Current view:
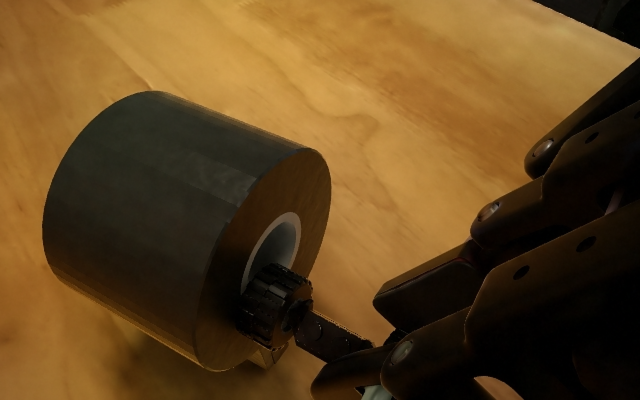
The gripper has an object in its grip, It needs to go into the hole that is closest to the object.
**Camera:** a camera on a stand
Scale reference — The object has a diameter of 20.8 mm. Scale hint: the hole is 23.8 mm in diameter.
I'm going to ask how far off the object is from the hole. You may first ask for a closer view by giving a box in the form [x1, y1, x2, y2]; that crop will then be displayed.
[180, 150, 430, 400]
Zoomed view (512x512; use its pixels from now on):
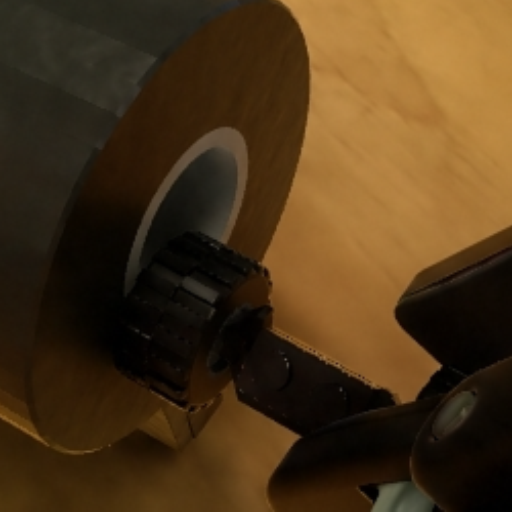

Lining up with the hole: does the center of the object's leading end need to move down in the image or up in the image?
Up

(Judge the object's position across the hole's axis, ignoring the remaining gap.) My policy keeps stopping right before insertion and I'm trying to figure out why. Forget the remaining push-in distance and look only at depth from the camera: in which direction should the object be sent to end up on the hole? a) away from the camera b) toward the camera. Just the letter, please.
a

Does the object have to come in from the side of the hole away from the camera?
No

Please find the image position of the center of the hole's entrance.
(189, 228)

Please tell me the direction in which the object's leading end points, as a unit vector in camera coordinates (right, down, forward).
[-0.84, -0.38, 0.39]

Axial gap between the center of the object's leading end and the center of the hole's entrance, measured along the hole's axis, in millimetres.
1 mm

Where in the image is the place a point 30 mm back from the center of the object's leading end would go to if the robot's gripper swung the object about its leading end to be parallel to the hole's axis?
(360, 405)

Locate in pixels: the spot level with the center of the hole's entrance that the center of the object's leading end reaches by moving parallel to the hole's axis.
(150, 296)

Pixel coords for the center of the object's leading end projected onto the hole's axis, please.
(198, 232)

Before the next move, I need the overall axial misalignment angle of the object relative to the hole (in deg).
2°
